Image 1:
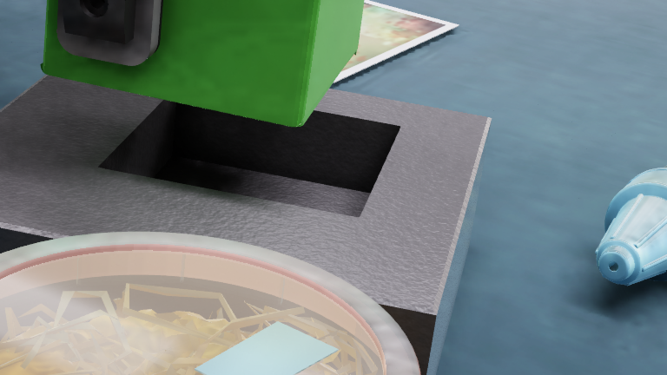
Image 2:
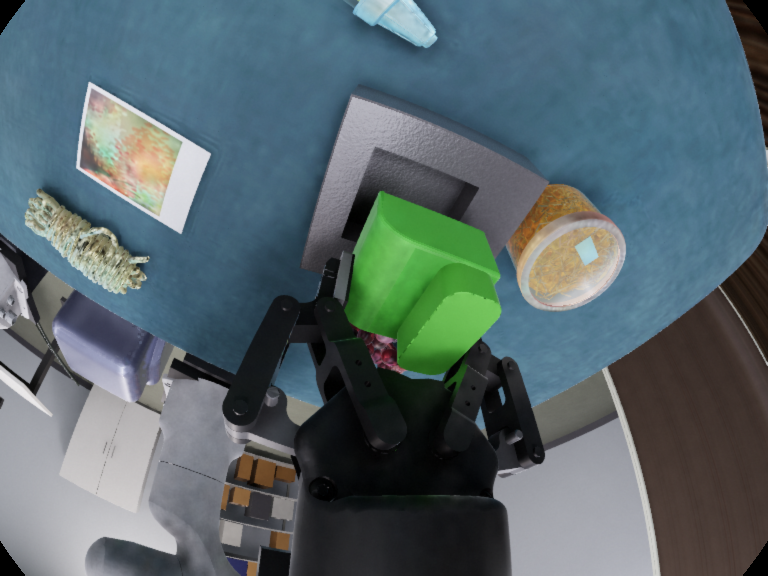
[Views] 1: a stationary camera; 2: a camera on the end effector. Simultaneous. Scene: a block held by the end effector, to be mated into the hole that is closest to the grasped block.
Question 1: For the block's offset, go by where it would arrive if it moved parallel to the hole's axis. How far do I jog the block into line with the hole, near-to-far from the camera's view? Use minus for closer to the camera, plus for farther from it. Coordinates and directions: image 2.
-15.2 mm
